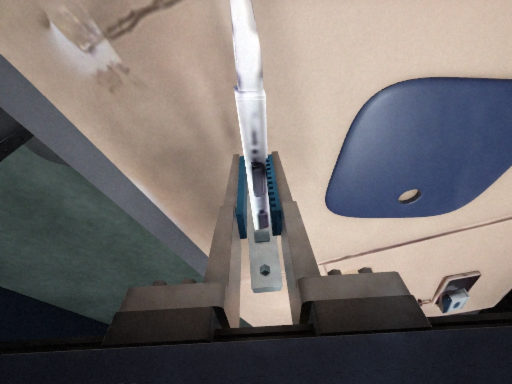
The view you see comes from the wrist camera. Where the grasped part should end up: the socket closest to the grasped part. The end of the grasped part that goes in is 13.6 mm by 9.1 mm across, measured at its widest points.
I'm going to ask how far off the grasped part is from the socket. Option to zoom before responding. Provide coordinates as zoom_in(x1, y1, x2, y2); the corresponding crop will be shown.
zoom_in(230, 170, 330, 270)
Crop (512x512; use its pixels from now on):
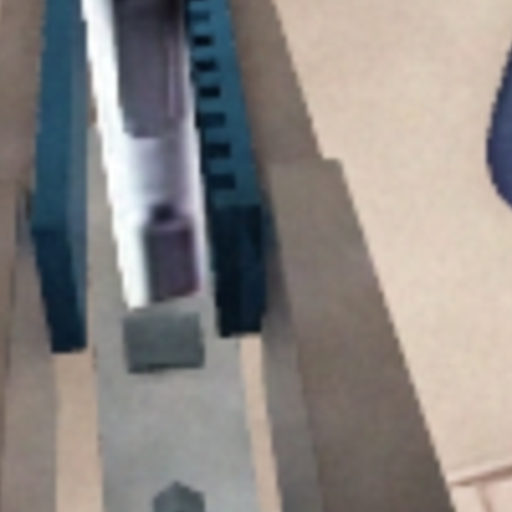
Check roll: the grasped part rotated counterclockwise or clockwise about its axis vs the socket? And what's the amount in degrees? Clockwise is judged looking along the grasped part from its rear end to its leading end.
6° counterclockwise
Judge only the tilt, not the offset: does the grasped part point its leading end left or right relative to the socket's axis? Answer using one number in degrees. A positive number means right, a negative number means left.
0
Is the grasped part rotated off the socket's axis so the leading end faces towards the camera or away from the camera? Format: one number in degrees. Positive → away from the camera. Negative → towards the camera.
-7
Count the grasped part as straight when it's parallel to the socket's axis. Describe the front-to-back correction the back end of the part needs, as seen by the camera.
Leaning toward the camera
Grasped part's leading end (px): (162, 282)
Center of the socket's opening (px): (163, 343)
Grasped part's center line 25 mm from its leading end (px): (156, 205)
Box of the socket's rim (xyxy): [121, 312, 206, 374]
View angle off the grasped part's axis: 28°
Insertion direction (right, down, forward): [0.05, 0.49, 0.87]
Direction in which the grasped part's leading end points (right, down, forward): [0.06, 0.59, 0.80]
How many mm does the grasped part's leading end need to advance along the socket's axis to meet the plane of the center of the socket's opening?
Can't tell exactly at this size: roughly 22 to 46 mm. A closer look would help.
